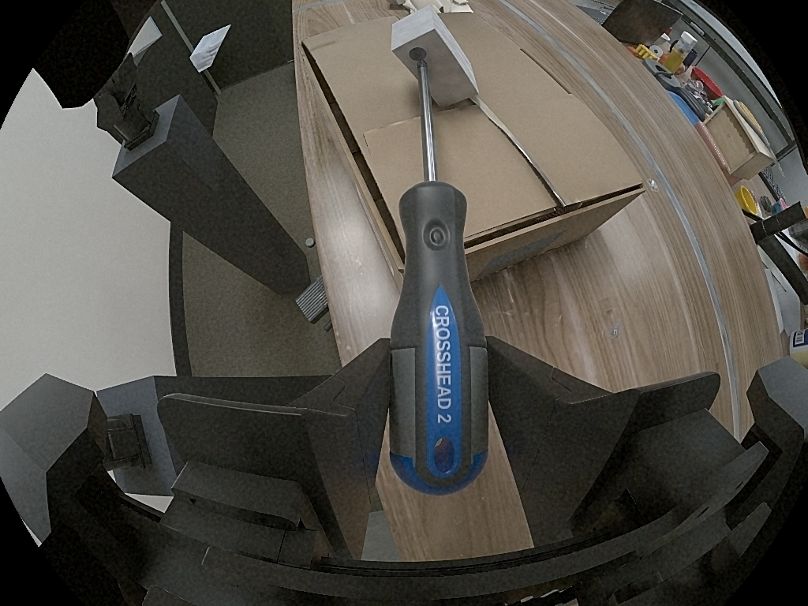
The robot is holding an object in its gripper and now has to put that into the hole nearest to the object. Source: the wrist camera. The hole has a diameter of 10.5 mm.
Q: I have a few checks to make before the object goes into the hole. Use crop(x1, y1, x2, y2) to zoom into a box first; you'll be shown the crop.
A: crop(380, 10, 480, 110)
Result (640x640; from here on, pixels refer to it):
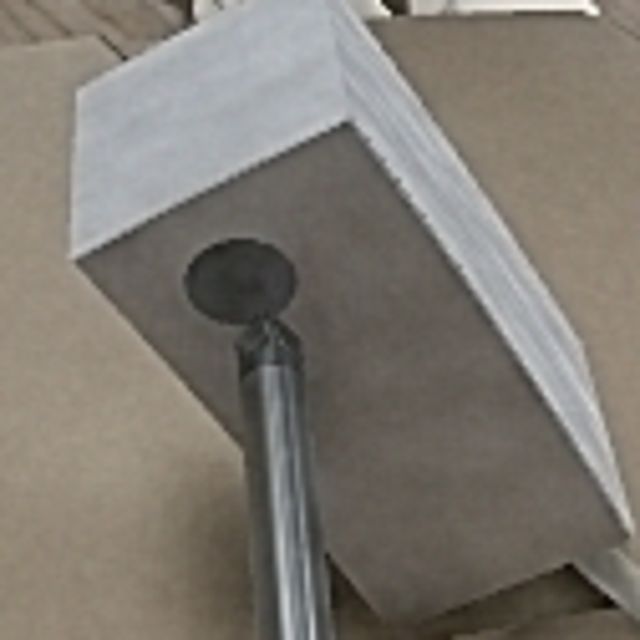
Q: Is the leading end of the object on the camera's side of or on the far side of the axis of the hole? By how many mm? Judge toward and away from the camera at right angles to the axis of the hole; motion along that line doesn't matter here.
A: far side, 2.5 mm
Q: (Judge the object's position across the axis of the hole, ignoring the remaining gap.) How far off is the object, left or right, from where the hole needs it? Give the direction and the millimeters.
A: 2.0 mm right
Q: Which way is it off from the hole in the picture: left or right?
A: Right
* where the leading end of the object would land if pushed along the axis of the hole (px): (264, 301)
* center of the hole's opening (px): (241, 282)
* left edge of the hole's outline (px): (184, 286)
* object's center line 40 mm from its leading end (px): (287, 555)
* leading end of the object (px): (266, 316)
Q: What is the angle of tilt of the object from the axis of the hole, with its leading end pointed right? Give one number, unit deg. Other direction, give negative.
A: 0
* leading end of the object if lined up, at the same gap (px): (242, 297)
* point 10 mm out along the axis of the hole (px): (245, 333)
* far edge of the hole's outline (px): (245, 325)
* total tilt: 0°
